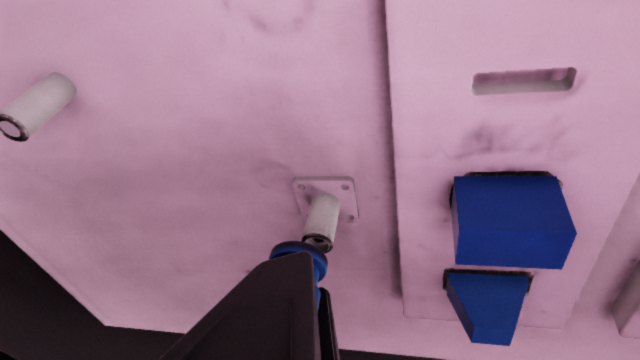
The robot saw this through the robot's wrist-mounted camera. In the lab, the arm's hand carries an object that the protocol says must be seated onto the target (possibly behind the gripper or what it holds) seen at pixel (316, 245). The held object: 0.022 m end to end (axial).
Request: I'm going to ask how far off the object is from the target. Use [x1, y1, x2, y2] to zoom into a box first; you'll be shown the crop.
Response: [260, 180, 370, 290]
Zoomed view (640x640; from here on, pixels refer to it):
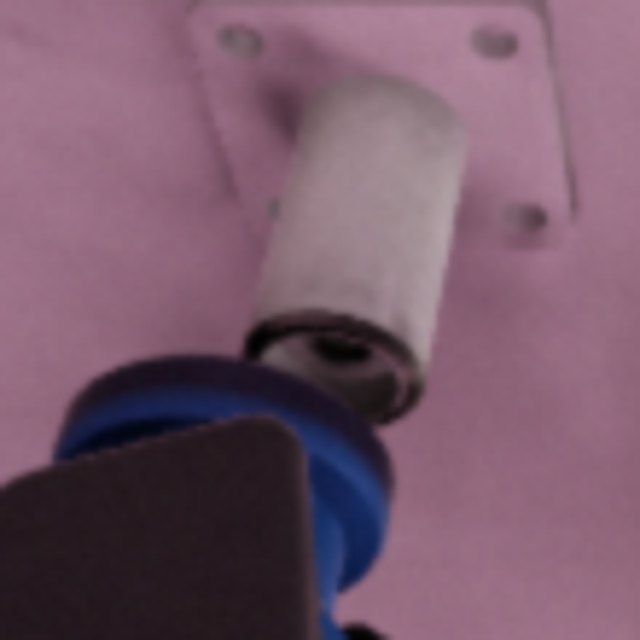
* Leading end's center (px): x=229, y=453
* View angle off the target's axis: 54.3°
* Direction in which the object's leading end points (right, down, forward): [0.14, -0.68, 0.72]
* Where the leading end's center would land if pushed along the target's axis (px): x=259, y=334
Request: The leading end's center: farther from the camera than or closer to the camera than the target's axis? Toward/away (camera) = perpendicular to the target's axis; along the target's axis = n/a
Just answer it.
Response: Closer
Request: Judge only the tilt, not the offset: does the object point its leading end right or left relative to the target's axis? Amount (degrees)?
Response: 1.5° left
